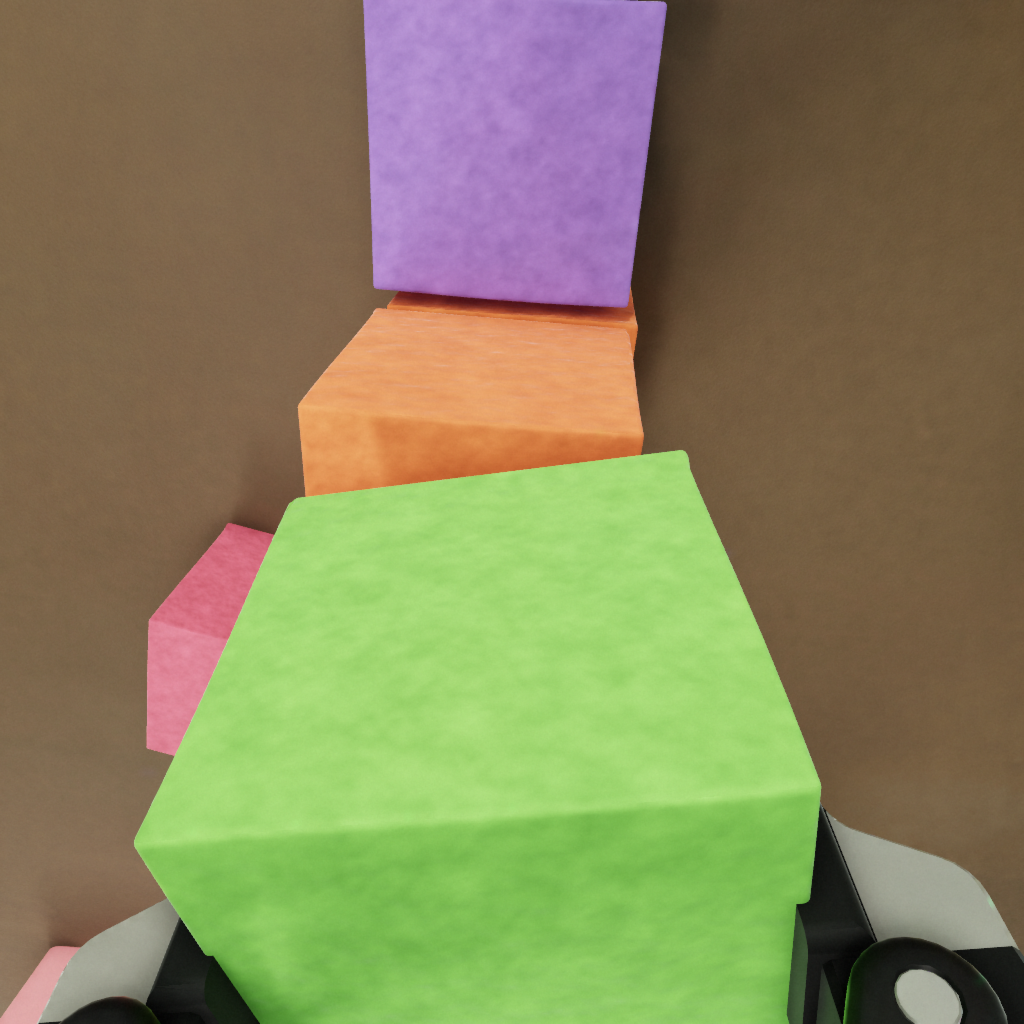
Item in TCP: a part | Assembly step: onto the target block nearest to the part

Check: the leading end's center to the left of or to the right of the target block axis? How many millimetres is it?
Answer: right, 11 mm
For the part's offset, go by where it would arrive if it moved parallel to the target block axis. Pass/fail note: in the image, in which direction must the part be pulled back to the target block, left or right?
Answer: Left
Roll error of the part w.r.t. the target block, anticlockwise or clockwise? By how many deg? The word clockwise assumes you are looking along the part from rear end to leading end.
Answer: anticlockwise, 11.7°
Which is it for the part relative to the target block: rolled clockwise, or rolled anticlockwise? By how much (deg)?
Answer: anticlockwise, 11.7°
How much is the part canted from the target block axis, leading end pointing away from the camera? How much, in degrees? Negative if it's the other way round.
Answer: -1.3
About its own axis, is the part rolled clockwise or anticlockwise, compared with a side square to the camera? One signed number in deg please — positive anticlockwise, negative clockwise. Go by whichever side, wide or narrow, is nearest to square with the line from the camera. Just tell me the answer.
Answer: 8.3
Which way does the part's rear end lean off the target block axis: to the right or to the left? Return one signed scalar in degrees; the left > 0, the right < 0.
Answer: -4.1
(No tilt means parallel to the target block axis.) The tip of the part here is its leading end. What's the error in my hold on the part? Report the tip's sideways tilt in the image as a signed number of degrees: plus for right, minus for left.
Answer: -4.1°
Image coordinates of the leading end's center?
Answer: (513, 624)
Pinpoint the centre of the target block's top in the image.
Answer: (463, 565)
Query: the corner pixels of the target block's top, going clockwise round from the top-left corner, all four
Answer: (293, 403), (646, 434), (603, 699), (316, 671)
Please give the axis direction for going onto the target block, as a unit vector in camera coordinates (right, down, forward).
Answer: [0.07, -0.50, 0.86]
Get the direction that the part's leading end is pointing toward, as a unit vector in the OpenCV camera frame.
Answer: [0.00, -0.53, 0.85]
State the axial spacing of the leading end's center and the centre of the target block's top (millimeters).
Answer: 17 mm
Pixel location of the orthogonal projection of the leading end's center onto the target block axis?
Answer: (451, 620)
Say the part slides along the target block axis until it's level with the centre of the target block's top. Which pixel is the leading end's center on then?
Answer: (520, 568)
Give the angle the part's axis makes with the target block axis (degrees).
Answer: 4.3°
